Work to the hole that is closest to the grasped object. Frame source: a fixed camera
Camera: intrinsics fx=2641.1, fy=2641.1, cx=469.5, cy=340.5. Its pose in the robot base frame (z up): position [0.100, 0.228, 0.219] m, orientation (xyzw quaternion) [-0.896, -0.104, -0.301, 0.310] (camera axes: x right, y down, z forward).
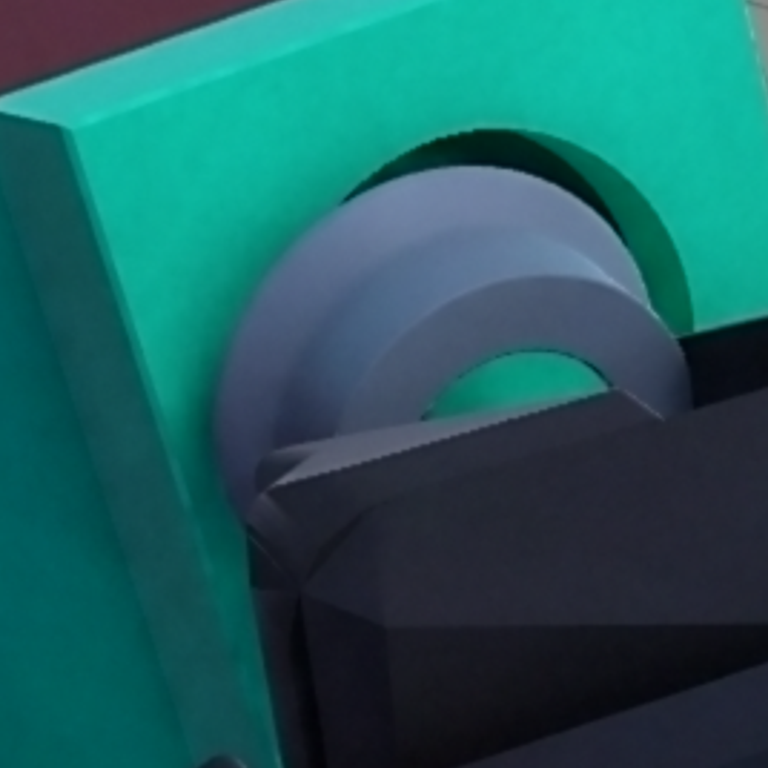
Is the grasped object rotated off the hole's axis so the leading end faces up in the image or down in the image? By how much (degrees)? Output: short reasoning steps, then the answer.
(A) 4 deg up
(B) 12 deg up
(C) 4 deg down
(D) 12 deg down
Leading end at x=438, y=392
10 mm back along its center line: x=489, y=440
If it were straight, that would be at x=493, y=412
The difference has a component of 27.9 px down in the image
At about 13.02 px/mm, that's 27.9 / 13.02 = 2.1 mm
Its back end leans asin(2.1 / 10) = 12° that way, so its leading end points up in the image
=> B
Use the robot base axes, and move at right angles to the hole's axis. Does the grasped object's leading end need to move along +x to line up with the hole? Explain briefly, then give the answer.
Move down in the image ≈ -3.8 mm, along [0.08, -0.75, -0.66]
Move farther from the camera ≈ 7.0 mm, along [1.00, 0.04, 0.08]
x: -3.8 × 0.08 + 7.0 × 1.0 = 6.7 mm
=> yes
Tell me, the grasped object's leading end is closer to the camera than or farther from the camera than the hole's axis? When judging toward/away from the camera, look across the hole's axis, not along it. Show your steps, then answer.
Leading end at x=438, y=392, hole at x=493, y=361
Gap along the axis ≈ 6.3 mm
Pushed straight in, it lands at x=406, y=380
Its miss has a component of 75.5 px closer to the camera
Scale that way ≈ 10.78 px/mm
Offset = 75.5 / 10.78 = 7.0 mm
=> closer
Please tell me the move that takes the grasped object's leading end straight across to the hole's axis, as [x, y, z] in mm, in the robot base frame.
[6.7, 3.2, 3.1]
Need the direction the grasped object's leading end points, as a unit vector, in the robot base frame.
[-0.05, 0.80, -0.60]
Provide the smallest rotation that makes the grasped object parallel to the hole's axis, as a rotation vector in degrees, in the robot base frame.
[-12, -3, -3]
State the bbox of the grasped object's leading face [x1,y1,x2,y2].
[212, 165, 650, 607]
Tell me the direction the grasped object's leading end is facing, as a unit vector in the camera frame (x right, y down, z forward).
[-0.40, -0.36, 0.84]
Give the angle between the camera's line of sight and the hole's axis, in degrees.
28
